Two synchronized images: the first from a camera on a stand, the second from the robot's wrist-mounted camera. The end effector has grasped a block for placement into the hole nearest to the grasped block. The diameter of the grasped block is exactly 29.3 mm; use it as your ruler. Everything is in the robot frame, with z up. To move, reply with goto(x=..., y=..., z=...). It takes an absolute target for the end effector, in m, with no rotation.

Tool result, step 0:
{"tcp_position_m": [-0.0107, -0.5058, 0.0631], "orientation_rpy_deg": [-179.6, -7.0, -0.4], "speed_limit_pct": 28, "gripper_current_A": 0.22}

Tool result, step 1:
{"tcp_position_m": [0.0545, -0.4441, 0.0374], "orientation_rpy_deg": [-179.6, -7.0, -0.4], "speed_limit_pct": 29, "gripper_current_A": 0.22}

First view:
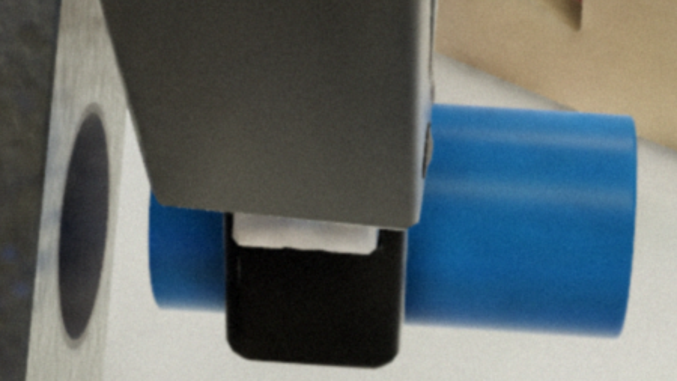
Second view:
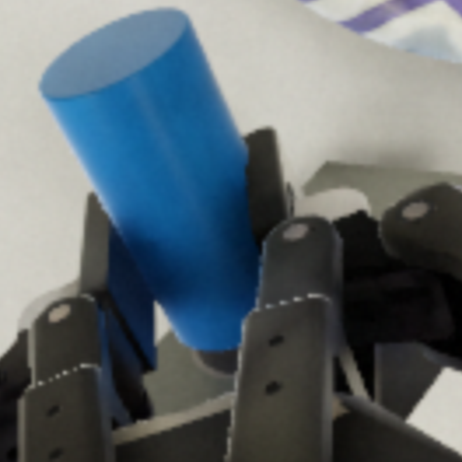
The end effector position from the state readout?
[0.0545, -0.4441, 0.0374]
